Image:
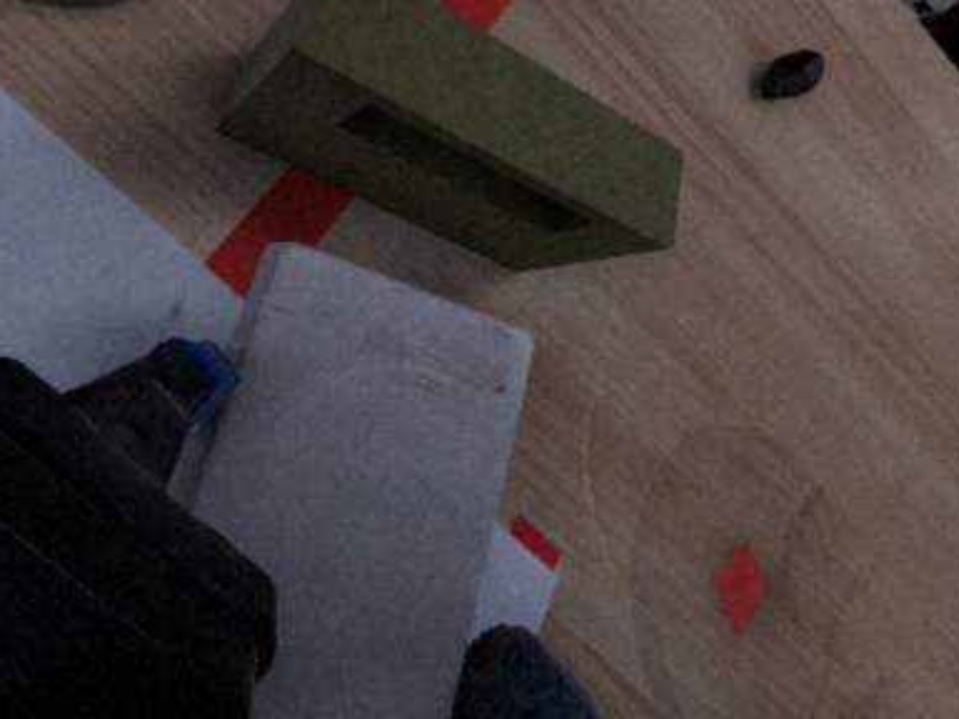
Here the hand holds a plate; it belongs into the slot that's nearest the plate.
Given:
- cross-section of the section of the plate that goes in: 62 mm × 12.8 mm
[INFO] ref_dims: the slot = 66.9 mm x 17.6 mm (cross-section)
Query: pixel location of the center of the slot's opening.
[470, 176]
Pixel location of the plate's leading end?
[409, 286]
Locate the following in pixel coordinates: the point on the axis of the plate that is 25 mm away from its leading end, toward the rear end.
[373, 408]
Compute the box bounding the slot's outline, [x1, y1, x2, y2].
[336, 103, 598, 234]
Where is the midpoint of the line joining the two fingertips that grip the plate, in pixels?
[347, 493]
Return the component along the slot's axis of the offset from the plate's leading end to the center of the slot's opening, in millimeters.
32 mm
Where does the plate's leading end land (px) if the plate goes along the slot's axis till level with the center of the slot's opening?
[446, 155]
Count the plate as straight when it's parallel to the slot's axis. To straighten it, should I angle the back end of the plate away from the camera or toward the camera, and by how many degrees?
Toward the camera, 6 degrees
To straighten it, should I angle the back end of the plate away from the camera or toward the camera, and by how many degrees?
Toward the camera, 6 degrees
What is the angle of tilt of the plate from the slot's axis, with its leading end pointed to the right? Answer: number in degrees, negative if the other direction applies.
1
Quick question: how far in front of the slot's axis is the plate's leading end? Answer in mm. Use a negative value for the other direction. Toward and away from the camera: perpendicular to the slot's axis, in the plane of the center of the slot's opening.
8
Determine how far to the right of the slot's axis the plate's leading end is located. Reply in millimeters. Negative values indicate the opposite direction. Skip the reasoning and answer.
-7
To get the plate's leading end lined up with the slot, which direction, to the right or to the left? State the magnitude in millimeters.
right, 7 mm
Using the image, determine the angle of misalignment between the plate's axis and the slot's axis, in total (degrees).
6°
